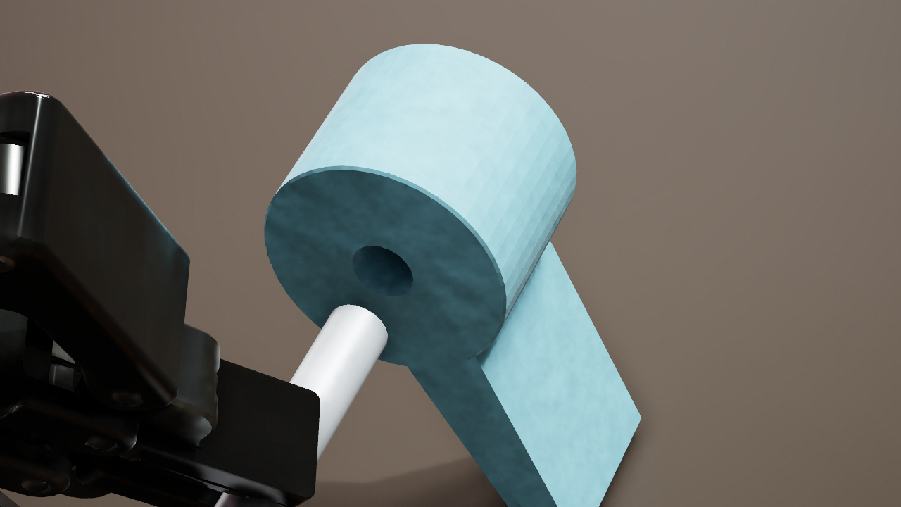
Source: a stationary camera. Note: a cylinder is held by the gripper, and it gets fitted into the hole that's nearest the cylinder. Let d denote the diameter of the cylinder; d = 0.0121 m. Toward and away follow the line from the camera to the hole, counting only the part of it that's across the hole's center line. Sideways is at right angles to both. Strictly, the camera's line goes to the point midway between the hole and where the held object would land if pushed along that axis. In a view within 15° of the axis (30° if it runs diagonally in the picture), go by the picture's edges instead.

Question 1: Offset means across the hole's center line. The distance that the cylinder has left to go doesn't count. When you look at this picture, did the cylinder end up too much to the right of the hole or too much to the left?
right
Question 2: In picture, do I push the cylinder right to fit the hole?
No
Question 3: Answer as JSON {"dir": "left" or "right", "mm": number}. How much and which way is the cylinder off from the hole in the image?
{"dir": "right", "mm": 1.8}
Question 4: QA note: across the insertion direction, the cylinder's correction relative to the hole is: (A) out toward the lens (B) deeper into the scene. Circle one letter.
A
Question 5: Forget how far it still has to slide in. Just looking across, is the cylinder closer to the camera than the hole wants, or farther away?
farther away
